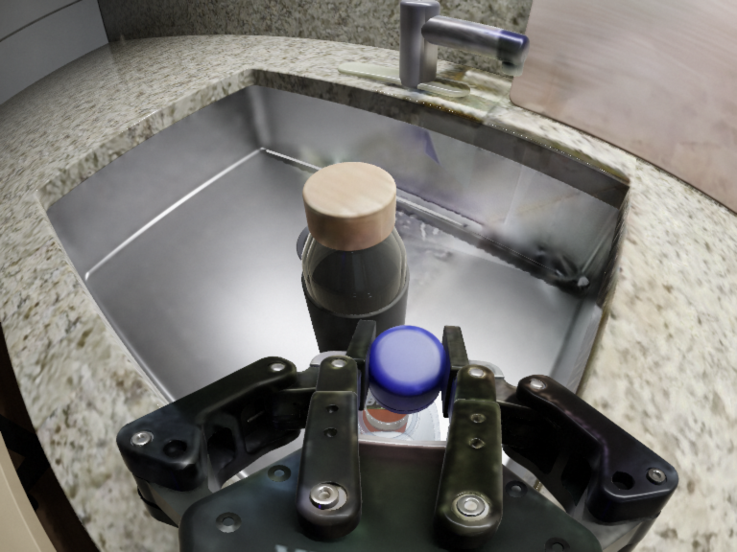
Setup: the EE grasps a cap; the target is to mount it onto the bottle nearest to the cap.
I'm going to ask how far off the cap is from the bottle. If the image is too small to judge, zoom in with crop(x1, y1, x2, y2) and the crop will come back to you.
crop(330, 320, 460, 450)
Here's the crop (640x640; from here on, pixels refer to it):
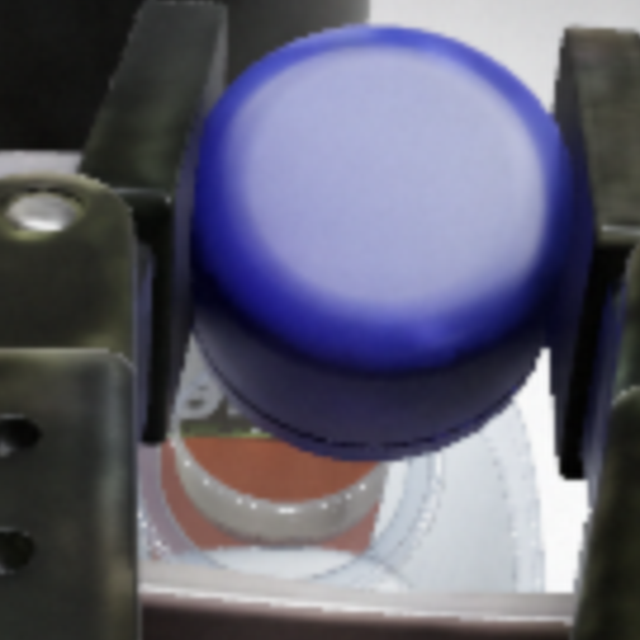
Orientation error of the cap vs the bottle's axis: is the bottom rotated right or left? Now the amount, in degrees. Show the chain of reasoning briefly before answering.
Bottom at [370, 293]
20 mm back along its center line: [381, 189]
If it were straight, that would be at [387, 186]
The difference has a component of 5.9 px left
At about 13.18 px/mm, that's 5.9 / 13.18 = 0.4 mm
Its back end leans asin(0.4 / 20) = 1° that way, so its bottom points right
Answer: 1° right
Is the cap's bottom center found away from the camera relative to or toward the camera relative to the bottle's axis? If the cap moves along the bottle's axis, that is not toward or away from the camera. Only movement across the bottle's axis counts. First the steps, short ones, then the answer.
Bottom at [370, 293], bottle at [288, 394]
Gap along the axis ≈ 17.2 mm
Pushed straight on, it lands at [358, 367]
Its miss has a component of 34.3 px away from the camera
Scale that way ≈ 9.79 px/mm
Offset = 34.3 / 9.79 = 3.5 mm
Answer: away
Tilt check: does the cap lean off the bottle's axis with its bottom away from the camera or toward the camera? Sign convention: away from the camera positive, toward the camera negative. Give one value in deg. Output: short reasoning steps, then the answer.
If it were straight, the cap would be seen about 25° from end-on
It's seen about 23° from end-on
Its back end leans 25 - 23 = 2° toward the camera, so its bottom points away from the camera
Answer: 2
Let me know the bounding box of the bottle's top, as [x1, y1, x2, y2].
[152, 273, 424, 521]
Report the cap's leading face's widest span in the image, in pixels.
365
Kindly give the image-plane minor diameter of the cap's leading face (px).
327
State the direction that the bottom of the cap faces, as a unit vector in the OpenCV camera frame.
[0.05, 0.63, 0.77]
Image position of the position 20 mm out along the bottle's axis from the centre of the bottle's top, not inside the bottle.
[294, 309]
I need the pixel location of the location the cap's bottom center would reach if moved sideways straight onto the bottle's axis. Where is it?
[293, 322]
